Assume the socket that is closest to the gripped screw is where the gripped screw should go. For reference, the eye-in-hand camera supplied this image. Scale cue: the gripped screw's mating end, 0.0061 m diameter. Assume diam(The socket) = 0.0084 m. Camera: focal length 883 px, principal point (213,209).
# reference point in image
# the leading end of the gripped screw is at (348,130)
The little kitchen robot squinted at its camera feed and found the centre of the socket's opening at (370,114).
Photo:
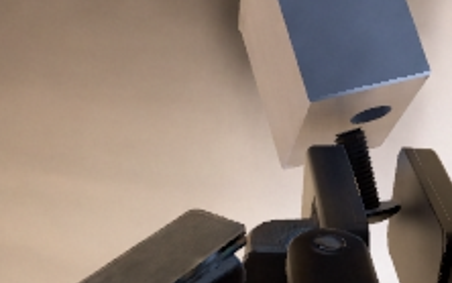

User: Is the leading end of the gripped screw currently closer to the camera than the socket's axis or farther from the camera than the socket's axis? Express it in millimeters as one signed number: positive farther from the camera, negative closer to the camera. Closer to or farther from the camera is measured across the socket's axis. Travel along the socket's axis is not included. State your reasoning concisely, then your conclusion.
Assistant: Leading end at (348,130), socket at (370,114)
Gap along the axis ≈ 3.1 mm
Pushed straight in, it lands at (343,115)
Its miss has a component of 8.1 px closer to the camera
Scale that way ≈ 1.49 px/mm
Offset = 8.1 / 1.49 = 5.4 mm
=> -5.4

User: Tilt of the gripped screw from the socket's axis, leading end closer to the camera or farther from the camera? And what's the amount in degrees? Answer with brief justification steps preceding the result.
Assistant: If it were straight, the gripped screw would be seen about 74° from end-on
It's seen about 92° from end-on
Its tail end leans 92 - 74 = 18° farther from the camera, so its leading end points closer to the camera
=> Closer, 18 degrees

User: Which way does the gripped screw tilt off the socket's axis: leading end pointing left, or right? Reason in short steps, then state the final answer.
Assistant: Leading end at (348,130)
10 mm back along its center line: (359,181)
If it were straight, that would be at (363,179)
The difference has a component of 4.9 px left
At about 5.34 px/mm, that's 4.9 / 5.34 = 0.9 mm
Its tail end leans asin(0.9 / 10) = 5° that way, so its leading end points right
=> Right

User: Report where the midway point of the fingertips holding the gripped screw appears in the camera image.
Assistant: (364,192)

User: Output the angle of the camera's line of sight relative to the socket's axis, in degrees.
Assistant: 73 degrees

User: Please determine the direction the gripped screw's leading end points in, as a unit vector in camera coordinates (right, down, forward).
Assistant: [-0.23, -0.97, -0.10]

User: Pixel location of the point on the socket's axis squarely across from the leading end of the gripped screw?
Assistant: (375,129)

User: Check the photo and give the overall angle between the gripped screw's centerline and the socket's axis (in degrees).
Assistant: 19 degrees
